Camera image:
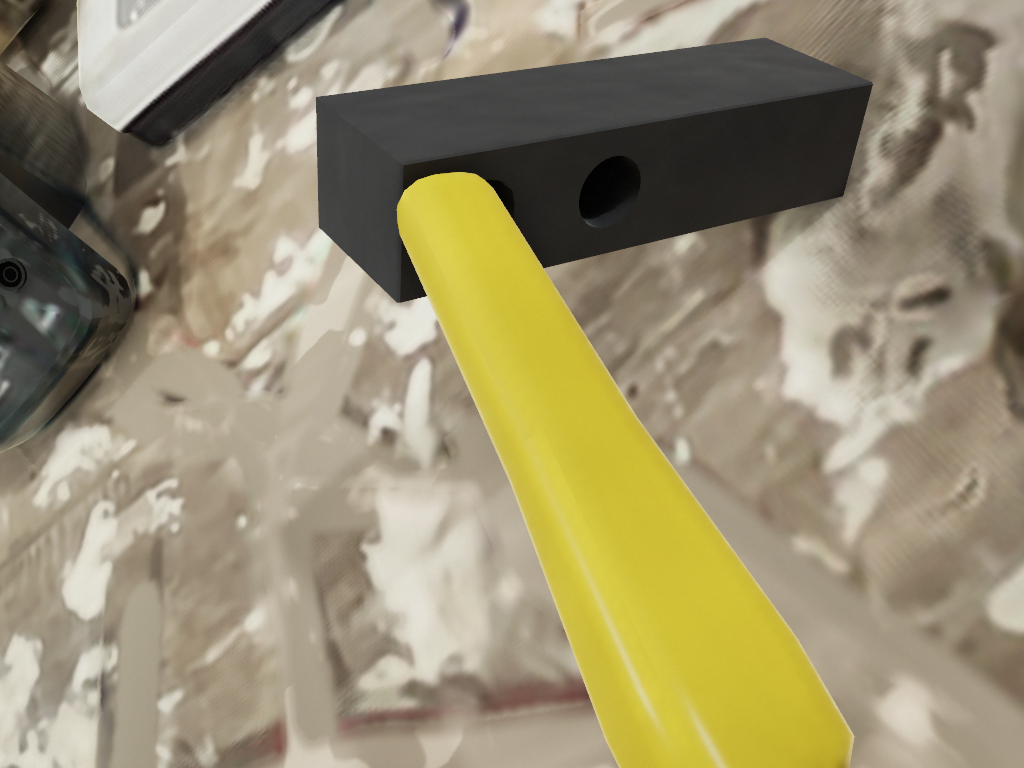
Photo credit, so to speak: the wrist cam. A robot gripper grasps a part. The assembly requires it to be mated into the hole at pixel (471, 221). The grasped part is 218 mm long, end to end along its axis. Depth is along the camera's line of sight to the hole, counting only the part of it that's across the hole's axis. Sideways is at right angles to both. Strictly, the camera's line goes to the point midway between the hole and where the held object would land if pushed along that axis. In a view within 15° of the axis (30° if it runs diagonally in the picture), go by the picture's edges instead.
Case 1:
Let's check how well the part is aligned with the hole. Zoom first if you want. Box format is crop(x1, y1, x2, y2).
crop(250, 0, 860, 610)
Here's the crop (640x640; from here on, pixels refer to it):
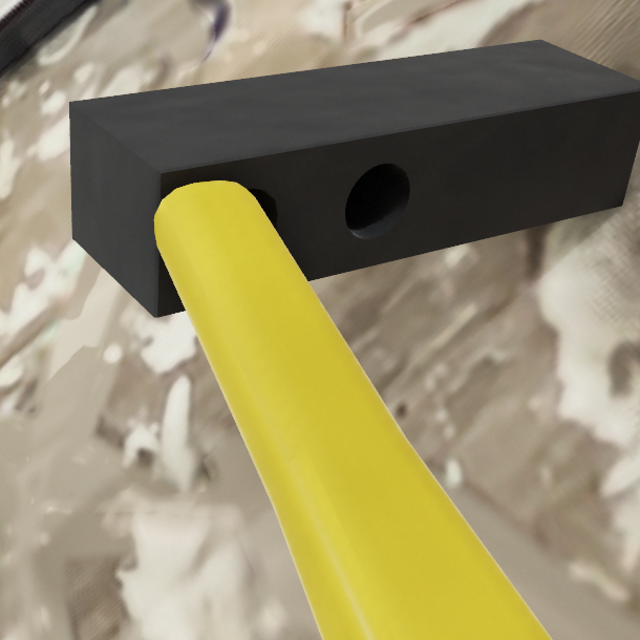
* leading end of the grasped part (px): (201,211)
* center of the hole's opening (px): (231,232)
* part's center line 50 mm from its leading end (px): (344,487)
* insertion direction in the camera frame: [-0.54, -0.50, 0.67]
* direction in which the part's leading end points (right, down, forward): [-0.37, -0.74, 0.57]
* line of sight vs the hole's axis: 41°
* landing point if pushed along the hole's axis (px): (173,189)
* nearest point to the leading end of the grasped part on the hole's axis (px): (260,254)

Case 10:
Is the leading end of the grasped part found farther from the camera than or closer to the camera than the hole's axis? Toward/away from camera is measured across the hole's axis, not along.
closer

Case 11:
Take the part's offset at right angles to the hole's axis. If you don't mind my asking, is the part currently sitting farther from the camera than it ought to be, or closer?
closer
